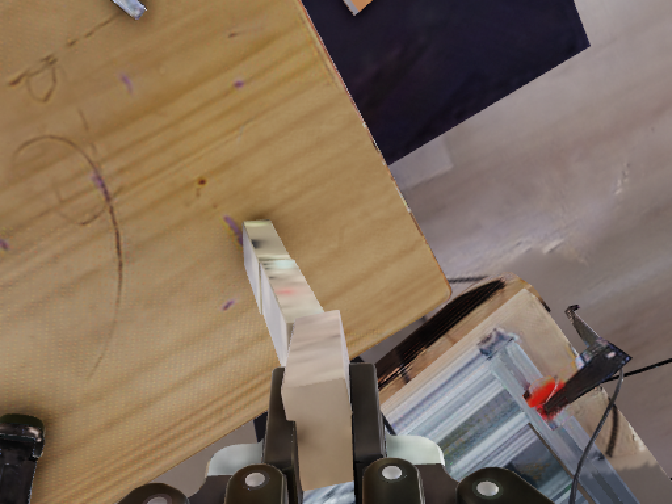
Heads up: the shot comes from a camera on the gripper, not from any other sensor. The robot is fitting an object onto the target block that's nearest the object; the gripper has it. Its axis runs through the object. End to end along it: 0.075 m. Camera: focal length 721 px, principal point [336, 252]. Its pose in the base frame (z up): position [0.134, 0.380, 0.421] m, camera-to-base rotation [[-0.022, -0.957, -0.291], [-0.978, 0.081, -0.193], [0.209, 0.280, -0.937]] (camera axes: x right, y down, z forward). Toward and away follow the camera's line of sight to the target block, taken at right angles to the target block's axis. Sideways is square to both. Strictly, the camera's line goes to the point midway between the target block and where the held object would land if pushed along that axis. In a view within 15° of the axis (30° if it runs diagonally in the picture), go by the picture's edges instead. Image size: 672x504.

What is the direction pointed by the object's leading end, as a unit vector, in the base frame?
[-0.18, -0.18, -0.97]
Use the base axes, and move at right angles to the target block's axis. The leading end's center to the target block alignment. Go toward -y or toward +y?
+y
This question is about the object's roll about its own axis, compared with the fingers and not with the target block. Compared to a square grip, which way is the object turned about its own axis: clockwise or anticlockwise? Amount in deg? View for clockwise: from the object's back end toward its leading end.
Anticlockwise, 8°
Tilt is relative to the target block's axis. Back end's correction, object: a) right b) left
a
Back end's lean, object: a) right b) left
b
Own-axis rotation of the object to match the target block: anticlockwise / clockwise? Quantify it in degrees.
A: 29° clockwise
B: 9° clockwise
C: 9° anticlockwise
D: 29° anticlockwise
B
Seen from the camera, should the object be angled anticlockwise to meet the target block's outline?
No
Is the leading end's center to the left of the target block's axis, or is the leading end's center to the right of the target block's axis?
Right
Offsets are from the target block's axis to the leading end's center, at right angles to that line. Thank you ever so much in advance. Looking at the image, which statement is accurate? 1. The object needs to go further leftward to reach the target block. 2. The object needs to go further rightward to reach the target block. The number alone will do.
1
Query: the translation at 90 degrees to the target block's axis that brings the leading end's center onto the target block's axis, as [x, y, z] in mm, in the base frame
[-5.9, 3.7, 0.0]
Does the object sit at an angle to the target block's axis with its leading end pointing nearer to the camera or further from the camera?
Further
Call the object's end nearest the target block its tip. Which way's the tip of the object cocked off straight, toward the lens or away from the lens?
Away
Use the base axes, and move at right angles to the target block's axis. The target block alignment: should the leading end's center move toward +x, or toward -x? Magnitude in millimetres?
-x, 5.9 mm
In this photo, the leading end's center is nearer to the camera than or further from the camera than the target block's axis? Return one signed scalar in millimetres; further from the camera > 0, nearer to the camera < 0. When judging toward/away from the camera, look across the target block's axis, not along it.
-4.2
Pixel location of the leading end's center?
[324, 349]
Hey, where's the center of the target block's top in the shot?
[308, 354]
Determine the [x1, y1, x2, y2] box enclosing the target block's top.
[285, 318, 330, 389]
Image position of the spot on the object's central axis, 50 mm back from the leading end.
[324, 397]
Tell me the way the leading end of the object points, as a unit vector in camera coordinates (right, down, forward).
[-0.02, -0.12, 0.99]
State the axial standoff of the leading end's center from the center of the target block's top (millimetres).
10.3 mm
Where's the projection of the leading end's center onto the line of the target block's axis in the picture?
[314, 366]
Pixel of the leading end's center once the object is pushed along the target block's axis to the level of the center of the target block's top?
[318, 337]
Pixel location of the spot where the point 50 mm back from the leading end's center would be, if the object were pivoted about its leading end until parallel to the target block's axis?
[360, 425]
